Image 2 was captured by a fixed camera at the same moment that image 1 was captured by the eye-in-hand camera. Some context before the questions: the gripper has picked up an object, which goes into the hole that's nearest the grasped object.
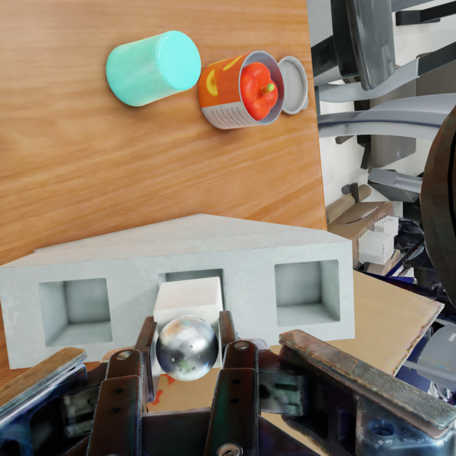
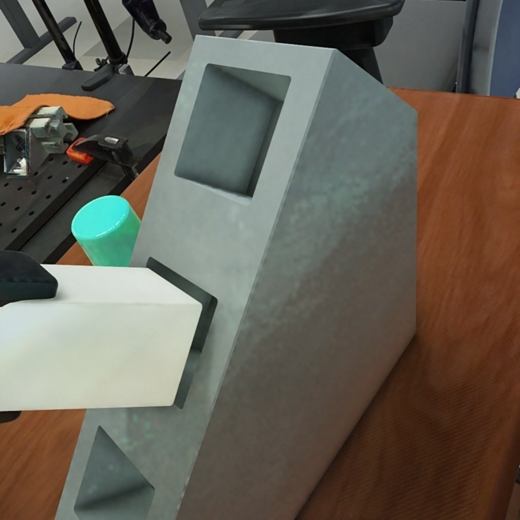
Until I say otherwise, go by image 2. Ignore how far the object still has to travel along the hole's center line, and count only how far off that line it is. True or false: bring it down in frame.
False
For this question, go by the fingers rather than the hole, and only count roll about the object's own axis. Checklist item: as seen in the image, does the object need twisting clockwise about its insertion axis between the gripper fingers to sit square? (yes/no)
Yes
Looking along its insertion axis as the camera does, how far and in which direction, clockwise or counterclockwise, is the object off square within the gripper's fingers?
It's 2° counterclockwise off square in the fingers.
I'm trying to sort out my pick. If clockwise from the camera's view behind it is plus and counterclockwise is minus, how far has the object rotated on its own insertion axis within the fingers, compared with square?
-2°
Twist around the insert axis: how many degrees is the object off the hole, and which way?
2°, counterclockwise
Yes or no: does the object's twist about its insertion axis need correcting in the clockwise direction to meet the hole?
Yes
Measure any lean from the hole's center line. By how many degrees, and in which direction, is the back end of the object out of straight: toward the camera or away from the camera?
4°, away from the camera
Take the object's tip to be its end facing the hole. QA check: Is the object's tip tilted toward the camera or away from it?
The tip is tilted 4° toward the camera.
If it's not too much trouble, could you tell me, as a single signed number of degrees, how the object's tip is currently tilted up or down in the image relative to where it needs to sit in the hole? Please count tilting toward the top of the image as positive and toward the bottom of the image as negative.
-2°
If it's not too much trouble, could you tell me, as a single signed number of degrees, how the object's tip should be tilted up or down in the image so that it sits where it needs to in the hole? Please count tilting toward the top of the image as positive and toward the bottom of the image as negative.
+2°
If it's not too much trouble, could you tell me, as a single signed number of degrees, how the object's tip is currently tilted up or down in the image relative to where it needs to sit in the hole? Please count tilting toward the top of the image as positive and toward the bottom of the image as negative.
-2°
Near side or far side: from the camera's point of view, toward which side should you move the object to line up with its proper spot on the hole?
Far side
